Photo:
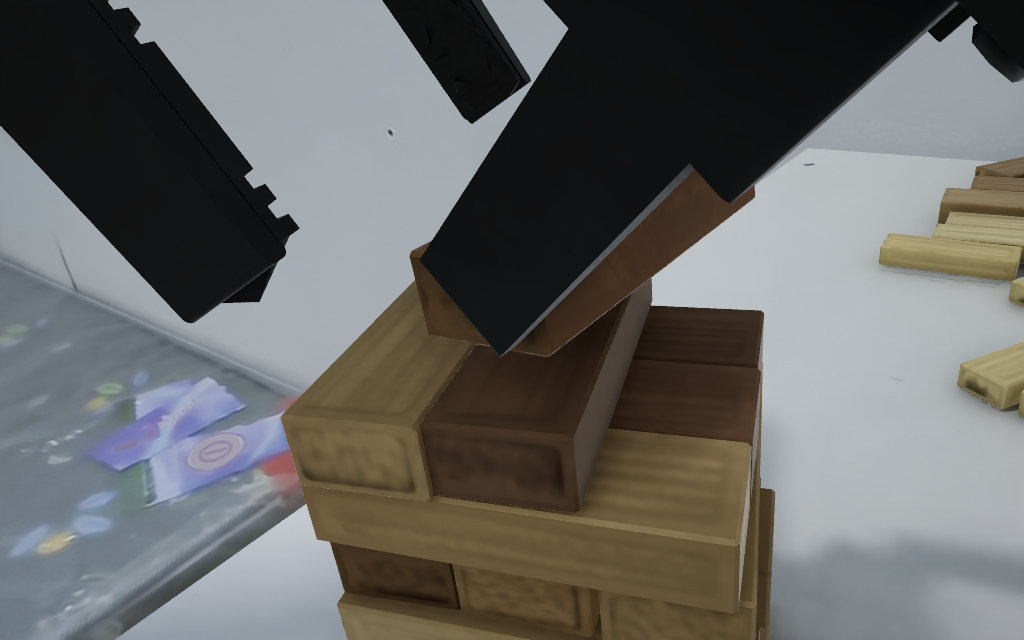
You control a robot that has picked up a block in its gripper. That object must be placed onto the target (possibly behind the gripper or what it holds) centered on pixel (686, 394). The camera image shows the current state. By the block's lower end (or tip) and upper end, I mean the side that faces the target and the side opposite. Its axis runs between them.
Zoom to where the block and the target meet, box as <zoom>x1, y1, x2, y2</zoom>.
<zoom>410, 20, 950, 560</zoom>
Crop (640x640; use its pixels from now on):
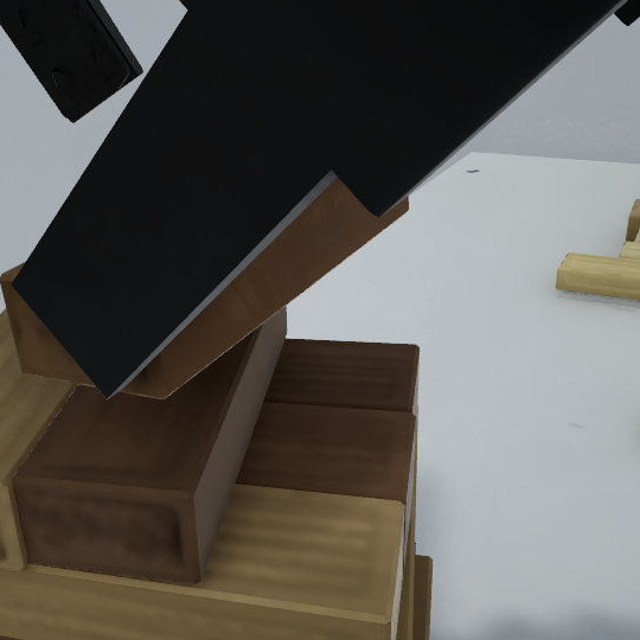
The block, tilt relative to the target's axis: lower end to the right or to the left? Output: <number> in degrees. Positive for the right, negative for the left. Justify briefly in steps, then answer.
Lower end at [239, 284]
10 mm back along its center line: [230, 214]
If it were straight, that would be at [235, 215]
The difference has a component of 5.5 px to the left
At about 7.51 px/mm, that's 5.5 / 7.51 = 0.7 mm
Its upper end leans asin(0.7 / 10) = 4° that way, so its lower end points to the right
Answer: 4
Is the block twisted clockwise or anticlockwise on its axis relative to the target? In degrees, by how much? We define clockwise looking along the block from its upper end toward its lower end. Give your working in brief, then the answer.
Across its lower end, its midline runs from [175, 278] to [311, 289]
Matched to the target, that would run from [164, 288] to [319, 279]
So it's rolled about 19° clockwise
Answer: clockwise, 19 degrees
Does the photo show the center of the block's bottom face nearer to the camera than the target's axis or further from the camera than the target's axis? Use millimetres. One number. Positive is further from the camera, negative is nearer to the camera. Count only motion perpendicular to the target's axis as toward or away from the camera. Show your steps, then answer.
Lower end at [239, 284], target at [328, 444]
Gap along the axis ≈ 21.9 mm
Pushed straight on, it lands at [247, 419]
Its miss has a component of 26.5 px further from the camera
Scale that way ≈ 3.69 px/mm
Offset = 26.5 / 3.69 = 7.2 mm
Answer: 7.2
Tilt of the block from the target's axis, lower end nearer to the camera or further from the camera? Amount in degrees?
nearer, 3 degrees
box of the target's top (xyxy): [232, 399, 415, 499]
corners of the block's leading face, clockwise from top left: [19, 376], [285, 209], [410, 212], [164, 403]
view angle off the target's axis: 57 degrees
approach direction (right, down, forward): [0.11, 0.89, 0.45]
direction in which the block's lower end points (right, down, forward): [0.18, 0.90, 0.39]
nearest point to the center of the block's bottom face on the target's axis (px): [326, 301]
